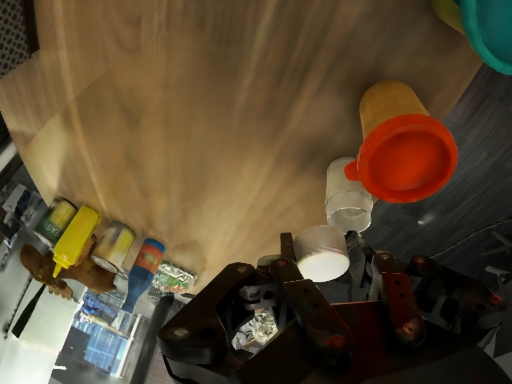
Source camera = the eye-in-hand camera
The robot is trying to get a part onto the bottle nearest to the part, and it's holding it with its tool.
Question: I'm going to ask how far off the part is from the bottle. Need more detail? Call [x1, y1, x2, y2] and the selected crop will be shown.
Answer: [240, 140, 420, 320]
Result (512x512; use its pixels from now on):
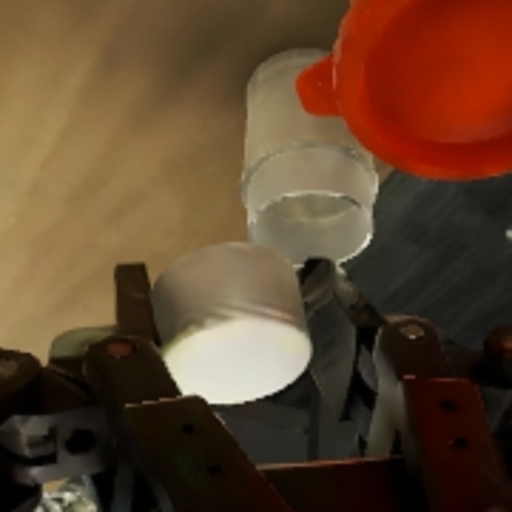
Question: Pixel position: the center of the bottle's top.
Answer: (310, 232)
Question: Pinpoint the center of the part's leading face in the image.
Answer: (224, 292)
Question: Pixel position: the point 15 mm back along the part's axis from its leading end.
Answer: (233, 348)
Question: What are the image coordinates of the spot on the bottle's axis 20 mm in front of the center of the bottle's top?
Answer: (311, 307)
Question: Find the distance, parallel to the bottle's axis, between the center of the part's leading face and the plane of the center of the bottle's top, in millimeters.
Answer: 16 mm
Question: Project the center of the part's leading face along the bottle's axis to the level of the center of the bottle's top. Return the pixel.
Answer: (228, 235)
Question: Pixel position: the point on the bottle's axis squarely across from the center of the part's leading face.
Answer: (311, 290)
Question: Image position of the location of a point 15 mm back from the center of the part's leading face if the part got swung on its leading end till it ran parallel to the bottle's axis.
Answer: (219, 352)
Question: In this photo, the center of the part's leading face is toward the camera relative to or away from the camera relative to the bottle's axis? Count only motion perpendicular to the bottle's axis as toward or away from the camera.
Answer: away
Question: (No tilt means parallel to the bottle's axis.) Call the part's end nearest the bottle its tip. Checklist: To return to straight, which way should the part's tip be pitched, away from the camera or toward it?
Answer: The tip should be pitched 6° toward the camera.
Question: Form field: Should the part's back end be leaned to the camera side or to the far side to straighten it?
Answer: The back end should be leaned 6° to the far side.
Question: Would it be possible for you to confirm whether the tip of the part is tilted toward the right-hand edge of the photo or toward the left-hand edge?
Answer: It is tilted toward the left-hand edge.
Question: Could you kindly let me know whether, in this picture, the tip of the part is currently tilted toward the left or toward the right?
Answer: The tip is tilted toward the left.
